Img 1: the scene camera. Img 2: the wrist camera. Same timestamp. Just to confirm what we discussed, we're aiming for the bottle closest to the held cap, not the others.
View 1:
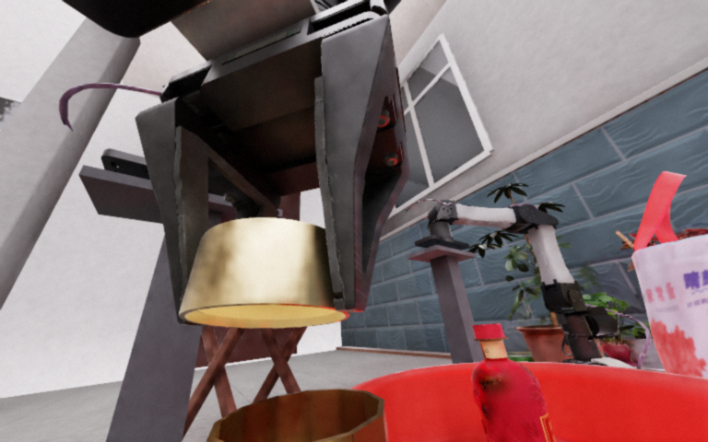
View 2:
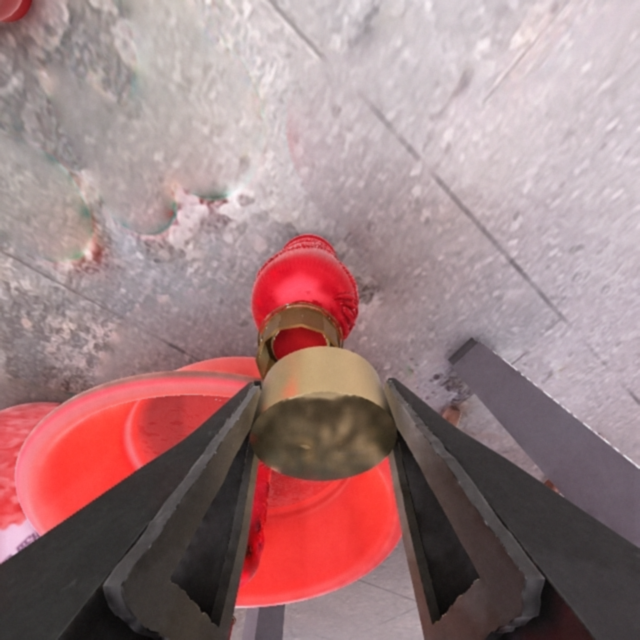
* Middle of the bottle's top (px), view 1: (303, 409)
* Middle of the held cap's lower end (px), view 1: (272, 319)
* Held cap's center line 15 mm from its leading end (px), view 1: (278, 271)
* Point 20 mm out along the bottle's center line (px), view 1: (304, 324)
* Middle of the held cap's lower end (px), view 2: (321, 392)
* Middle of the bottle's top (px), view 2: (299, 362)
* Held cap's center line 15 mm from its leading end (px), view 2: (323, 424)
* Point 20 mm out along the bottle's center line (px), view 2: (296, 390)
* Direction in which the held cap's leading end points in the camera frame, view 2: [-0.02, -0.51, 0.86]
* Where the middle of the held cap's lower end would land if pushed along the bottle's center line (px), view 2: (320, 361)
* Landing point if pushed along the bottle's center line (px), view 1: (266, 409)
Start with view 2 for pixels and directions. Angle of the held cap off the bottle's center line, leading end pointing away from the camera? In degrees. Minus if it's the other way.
-6.5
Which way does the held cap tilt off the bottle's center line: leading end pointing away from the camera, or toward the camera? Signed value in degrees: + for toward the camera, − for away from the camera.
6.5
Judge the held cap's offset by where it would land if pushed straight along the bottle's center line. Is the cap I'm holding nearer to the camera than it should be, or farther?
It's nearer than it should be.
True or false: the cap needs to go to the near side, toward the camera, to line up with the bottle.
False
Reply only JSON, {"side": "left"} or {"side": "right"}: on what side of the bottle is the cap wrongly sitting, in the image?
{"side": "right"}
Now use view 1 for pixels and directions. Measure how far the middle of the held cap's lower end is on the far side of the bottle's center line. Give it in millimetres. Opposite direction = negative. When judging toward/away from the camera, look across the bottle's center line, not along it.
5.3
